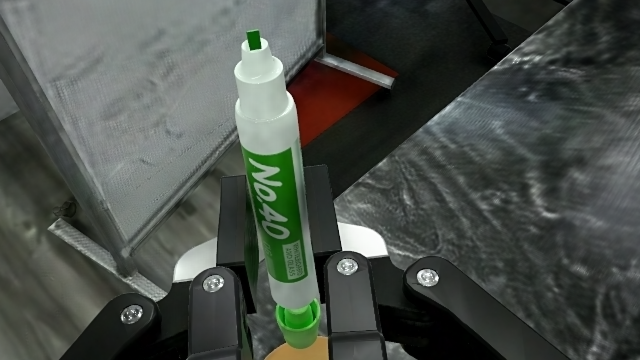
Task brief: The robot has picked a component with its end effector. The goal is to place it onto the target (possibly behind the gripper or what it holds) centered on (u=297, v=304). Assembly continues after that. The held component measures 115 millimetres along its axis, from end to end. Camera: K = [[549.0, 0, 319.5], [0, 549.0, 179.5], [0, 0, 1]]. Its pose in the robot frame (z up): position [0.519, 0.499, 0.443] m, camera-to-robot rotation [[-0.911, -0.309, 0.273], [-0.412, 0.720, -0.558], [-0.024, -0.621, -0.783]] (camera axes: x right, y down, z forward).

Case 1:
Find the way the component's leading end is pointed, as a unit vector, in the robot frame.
[-0.06, 0.06, -1.00]

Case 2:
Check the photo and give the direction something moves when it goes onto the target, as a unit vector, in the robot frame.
[0.00, 0.00, -1.00]

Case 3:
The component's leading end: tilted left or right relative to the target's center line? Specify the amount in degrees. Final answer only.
Right, 1°

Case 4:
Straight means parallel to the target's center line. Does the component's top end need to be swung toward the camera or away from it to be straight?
The top end needs to be swung toward the camera.
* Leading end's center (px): (294,289)
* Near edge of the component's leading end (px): (297,310)
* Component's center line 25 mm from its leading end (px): (288,251)
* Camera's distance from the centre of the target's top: 23.1 cm
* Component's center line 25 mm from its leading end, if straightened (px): (290,255)
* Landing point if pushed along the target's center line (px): (296,306)
